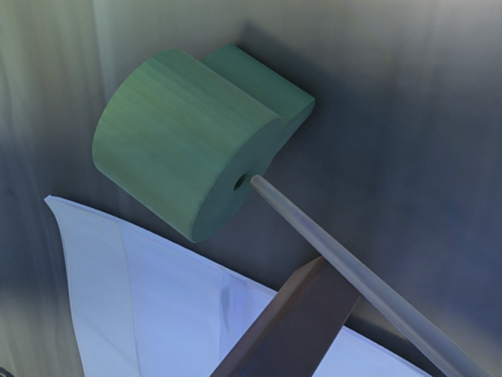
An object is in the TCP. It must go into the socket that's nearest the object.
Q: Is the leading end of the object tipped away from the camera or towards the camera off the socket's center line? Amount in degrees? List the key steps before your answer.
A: If it were straight, the object would be seen about 77° from end-on
It's seen about 69° from end-on
Its rear end leans 77 - 69 = 8° towards the camera, so its leading end points away from the camera
=> Away, 8°

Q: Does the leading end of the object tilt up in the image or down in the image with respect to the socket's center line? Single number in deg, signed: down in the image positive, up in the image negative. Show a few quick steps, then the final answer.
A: Leading end at (252, 177)
50 mm back along its center line: (389, 302)
If it were straight, that would be at (402, 284)
The difference has a component of 21.9 px down in the image
At about 3.87 px/mm, that's 21.9 / 3.87 = 5.7 mm
Its rear end leans asin(5.7 / 50) = 7° that way, so its leading end points up in the image
=> -7
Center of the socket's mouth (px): (240, 181)
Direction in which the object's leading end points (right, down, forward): [-0.69, -0.64, 0.35]
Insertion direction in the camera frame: [-0.79, -0.57, 0.21]
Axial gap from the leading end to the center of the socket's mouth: 1.7 mm
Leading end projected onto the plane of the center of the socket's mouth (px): (248, 174)
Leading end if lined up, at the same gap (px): (244, 185)
